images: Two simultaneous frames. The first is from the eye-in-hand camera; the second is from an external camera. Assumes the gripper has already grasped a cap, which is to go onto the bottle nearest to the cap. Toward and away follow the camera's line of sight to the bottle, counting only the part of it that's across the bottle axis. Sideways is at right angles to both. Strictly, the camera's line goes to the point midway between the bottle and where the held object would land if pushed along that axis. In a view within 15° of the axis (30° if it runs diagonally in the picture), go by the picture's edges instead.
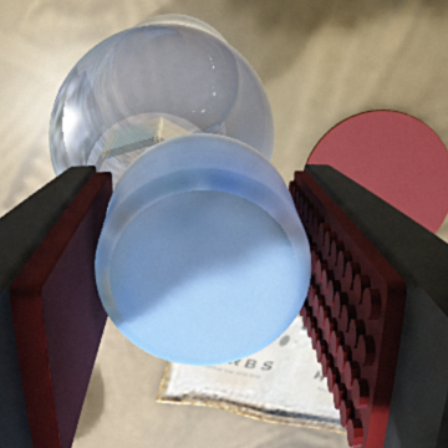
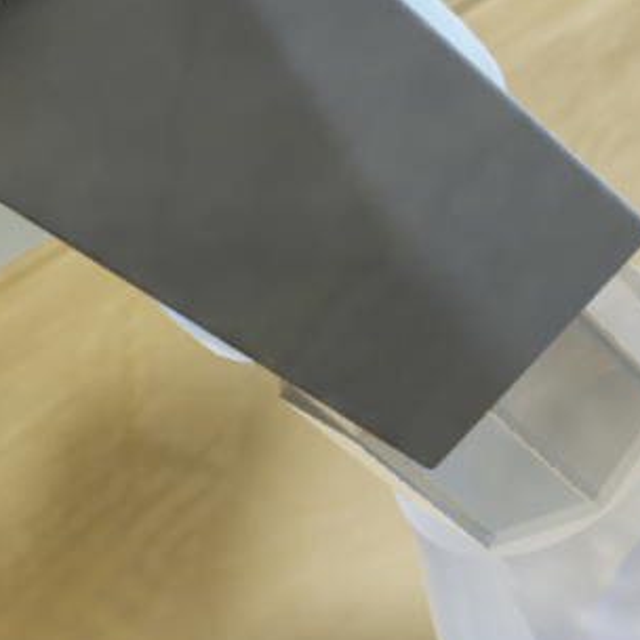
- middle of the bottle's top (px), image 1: [149, 209]
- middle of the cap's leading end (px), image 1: [200, 222]
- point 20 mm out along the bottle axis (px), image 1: [142, 252]
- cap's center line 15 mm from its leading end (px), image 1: [202, 258]
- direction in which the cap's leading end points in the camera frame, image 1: [-0.03, -0.50, 0.86]
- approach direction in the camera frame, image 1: [-0.04, -0.49, 0.87]
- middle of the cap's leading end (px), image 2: [338, 196]
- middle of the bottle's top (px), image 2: [408, 288]
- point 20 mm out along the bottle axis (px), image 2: [248, 140]
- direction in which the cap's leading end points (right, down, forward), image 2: [0.63, 0.49, 0.60]
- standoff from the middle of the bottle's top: 4.3 mm
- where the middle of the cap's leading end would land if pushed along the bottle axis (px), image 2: [369, 225]
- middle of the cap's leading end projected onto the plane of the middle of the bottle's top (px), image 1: [200, 214]

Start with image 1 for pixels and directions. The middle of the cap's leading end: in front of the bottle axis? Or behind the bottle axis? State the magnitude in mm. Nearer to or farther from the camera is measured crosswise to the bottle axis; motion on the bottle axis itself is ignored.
0.6 mm behind

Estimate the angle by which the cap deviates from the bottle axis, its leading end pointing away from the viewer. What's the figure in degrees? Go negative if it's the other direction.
-1

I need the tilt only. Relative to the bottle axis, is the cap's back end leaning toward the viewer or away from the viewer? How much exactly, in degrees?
1° away
